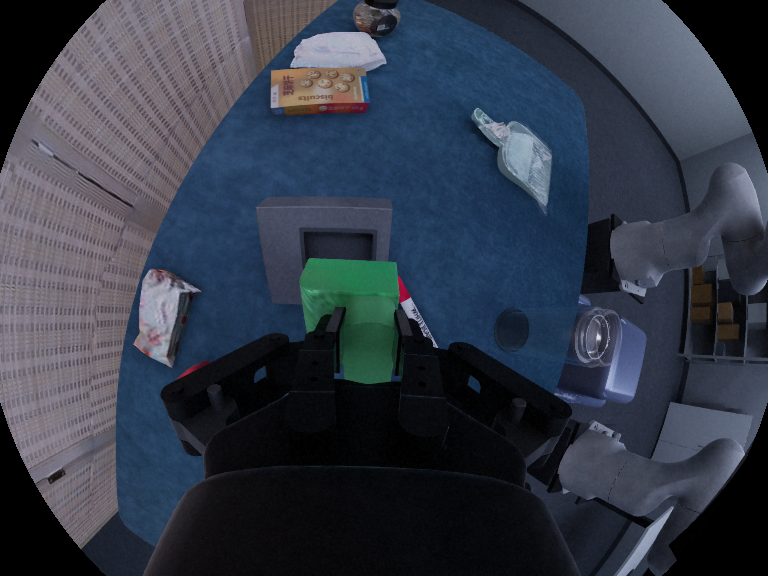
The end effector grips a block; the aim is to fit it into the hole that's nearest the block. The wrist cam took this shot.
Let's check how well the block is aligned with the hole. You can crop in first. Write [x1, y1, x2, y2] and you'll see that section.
[230, 150, 500, 420]
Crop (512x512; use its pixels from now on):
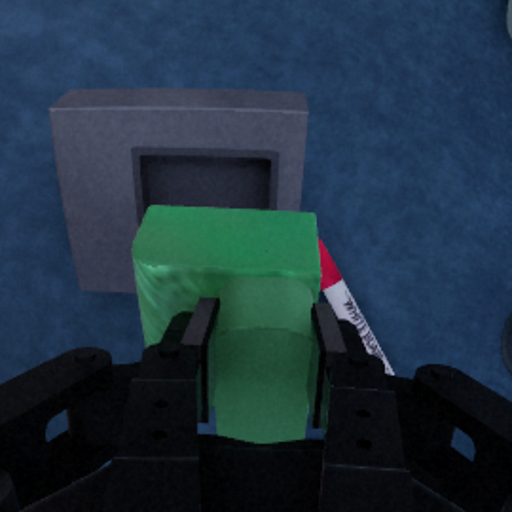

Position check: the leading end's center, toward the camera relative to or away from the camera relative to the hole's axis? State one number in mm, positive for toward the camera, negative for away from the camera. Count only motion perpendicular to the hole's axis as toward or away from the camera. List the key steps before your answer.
Leading end at (230, 279), hole at (205, 218)
Gap along the axis ≈ 63.8 mm
Pushed straight in, it lands at (240, 199)
Its miss has a component of 23.6 px toward the camera
Scale that way ≈ 1.76 px/mm
Offset = 23.6 / 1.76 = 13.4 mm
So: 13.4

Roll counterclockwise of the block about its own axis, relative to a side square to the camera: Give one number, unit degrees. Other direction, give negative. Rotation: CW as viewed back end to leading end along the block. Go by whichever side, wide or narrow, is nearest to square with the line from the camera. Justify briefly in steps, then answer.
Across its leading end, its midline runs from (154, 275) to (308, 283)
Square to the camera, that would run from (154, 269) to (307, 289)
So it's rolled about 6° counterclockwise
So: 6

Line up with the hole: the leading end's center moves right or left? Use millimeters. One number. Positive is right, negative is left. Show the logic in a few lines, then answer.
Leading end at (230, 279), hole at (205, 218)
Gap along the axis ≈ 63.8 mm
Pushed straight in, it lands at (240, 199)
Its miss has a component of 31.1 px right
Scale that way ≈ 2.02 px/mm
Offset = 31.1 / 2.02 = 15.4 mm
So: -15.4
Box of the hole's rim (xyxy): [138, 154, 271, 274]
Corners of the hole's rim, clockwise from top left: (138, 154), (271, 158), (265, 274), (149, 270)
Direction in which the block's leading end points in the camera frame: [-0.01, -0.58, 0.81]
